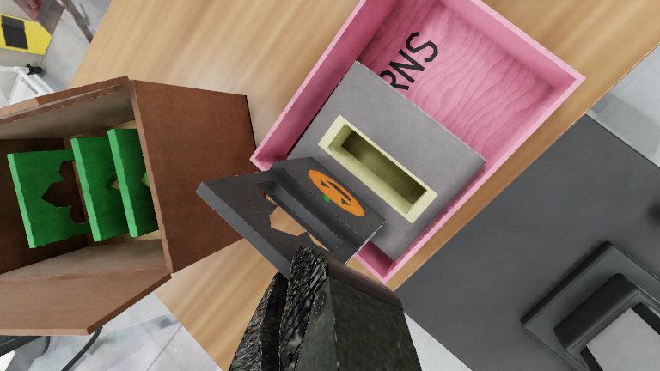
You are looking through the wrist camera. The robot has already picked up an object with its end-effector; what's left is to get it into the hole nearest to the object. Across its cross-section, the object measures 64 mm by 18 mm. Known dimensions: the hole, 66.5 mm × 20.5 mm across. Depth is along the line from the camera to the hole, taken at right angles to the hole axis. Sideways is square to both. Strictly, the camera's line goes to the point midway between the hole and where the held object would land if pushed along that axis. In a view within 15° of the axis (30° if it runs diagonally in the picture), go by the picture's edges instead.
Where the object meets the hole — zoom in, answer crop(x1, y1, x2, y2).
crop(200, 90, 470, 360)
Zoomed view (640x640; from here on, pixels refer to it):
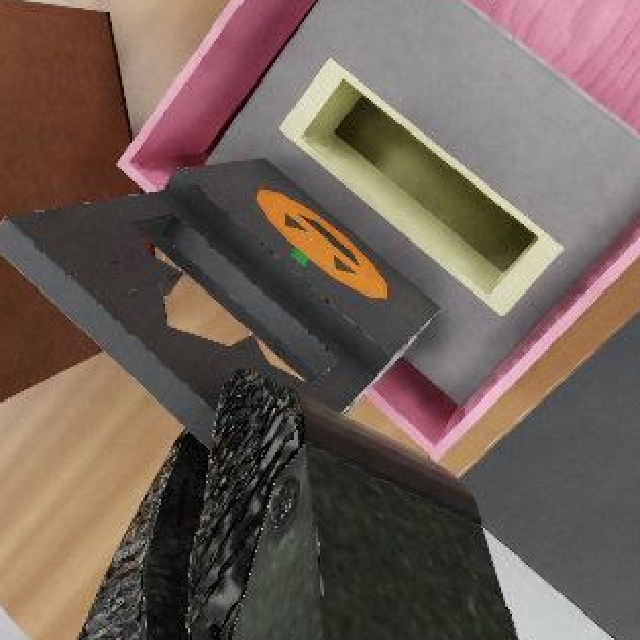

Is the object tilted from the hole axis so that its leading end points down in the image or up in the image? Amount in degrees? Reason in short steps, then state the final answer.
Leading end at [331, 255]
50 mm back along its center line: [261, 288]
If it were straight, that would be at [264, 293]
The difference has a component of 5.2 px up in the image
At about 4.47 px/mm, that's 5.2 / 4.47 = 1.2 mm
Its back end leans asin(1.2 / 50) = 1° that way, so its leading end points down in the image
Answer: Down, 1°

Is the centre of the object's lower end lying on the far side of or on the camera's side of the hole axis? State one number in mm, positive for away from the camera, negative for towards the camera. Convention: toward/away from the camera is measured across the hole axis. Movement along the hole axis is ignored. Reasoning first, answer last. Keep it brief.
Leading end at [331, 255], hole at [415, 186]
Gap along the axis ≈ 1.7 mm
Pushed straight in, it lands at [333, 254]
Its miss has a component of 104.3 px away from the camera
Scale that way ≈ 3.54 px/mm
Offset = 104.3 / 3.54 = 29.5 mm
Answer: 29.5

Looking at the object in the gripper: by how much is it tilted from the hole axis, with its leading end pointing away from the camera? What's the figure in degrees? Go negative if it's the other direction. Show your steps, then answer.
Leading end at [331, 255]
50 mm back along its center line: [261, 288]
If it were straight, that would be at [264, 293]
The difference has a component of 0.2 px towards the camera
At about 4.05 px/mm, that's 0.2 / 4.05 = 0.0 mm
Its back end leans asin(0.0 / 50) = 0° that way
Answer: 0

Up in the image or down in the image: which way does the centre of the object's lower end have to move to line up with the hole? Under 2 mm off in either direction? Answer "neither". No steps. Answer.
Up

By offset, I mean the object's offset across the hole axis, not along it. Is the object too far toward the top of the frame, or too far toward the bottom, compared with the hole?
Too far toward the bottom

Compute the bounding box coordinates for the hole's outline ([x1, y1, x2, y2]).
[299, 77, 539, 296]

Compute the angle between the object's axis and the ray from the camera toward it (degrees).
20°

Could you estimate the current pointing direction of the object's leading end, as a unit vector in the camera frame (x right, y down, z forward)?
[0.34, -0.12, 0.93]

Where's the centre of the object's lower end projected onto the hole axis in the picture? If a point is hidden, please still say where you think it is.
[414, 186]
